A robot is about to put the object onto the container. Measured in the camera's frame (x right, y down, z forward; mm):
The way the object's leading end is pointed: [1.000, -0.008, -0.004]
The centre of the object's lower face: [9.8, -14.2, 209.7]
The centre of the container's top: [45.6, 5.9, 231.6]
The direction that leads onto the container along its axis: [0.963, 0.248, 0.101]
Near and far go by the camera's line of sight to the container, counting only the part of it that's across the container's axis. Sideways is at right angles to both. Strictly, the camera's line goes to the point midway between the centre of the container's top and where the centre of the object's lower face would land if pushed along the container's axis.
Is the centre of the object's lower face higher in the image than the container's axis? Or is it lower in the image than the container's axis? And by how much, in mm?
higher, 11.4 mm

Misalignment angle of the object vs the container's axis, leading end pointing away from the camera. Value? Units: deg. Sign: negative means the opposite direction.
-5

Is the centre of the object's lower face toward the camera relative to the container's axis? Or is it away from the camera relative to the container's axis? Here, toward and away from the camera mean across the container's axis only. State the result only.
toward

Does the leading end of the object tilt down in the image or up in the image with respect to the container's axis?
up
